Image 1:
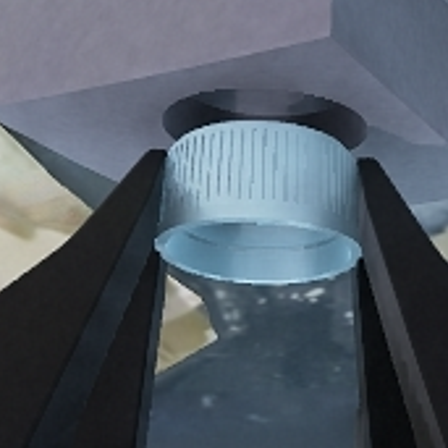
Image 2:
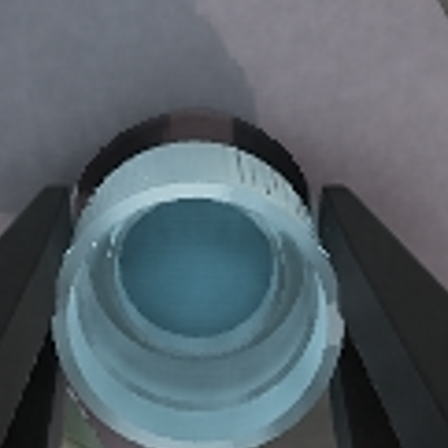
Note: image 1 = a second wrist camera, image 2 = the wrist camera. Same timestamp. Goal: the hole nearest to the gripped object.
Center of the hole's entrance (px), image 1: (264, 130)
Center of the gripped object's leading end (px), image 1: (261, 161)
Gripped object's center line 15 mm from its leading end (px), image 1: (258, 248)
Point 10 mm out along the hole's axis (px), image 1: (262, 188)
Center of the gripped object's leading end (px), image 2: (195, 253)
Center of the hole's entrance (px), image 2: (192, 237)
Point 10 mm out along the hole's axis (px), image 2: (193, 265)
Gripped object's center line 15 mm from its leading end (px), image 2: (196, 316)
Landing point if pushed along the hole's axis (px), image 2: (194, 238)
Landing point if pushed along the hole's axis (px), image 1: (262, 129)
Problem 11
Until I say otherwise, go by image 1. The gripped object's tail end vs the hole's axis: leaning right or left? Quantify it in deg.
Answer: 0°
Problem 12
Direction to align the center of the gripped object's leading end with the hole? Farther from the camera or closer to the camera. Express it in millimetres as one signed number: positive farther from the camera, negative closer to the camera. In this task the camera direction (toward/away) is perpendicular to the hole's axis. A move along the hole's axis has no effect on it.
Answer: 0.2
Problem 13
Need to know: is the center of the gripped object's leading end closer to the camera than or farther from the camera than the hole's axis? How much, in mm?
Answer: Closer, 0.2 mm
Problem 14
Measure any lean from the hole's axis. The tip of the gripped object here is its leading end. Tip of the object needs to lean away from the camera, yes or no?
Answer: No
